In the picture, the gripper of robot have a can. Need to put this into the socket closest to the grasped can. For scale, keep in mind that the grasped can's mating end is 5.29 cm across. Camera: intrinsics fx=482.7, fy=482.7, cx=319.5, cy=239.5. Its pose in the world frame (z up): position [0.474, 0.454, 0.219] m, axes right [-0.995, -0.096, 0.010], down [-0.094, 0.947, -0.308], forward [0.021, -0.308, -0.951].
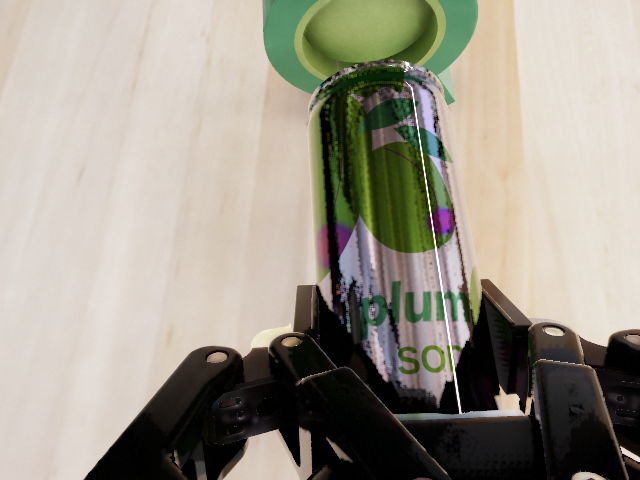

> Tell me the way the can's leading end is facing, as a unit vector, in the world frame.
[0.15, -0.99, -0.06]

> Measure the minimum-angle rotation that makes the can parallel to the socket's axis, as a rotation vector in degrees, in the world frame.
[-3, -1, 0]

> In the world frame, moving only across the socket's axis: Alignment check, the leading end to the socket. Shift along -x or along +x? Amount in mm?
0.7 mm -x

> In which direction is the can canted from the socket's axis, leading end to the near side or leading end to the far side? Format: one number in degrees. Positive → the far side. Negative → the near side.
3

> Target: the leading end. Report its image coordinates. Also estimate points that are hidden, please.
(375, 106)

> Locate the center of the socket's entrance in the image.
(369, 40)

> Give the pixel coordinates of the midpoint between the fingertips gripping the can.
(390, 302)

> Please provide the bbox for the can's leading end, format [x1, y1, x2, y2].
[307, 58, 443, 143]

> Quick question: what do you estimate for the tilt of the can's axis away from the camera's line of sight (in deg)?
54

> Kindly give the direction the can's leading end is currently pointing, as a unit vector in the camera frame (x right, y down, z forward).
[-0.06, -0.93, 0.36]

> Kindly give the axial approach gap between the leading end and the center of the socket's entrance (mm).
30.8

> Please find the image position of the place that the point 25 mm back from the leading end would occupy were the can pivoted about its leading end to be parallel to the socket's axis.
(381, 165)

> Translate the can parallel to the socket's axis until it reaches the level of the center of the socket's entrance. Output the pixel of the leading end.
(367, 40)

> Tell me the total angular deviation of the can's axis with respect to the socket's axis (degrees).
3
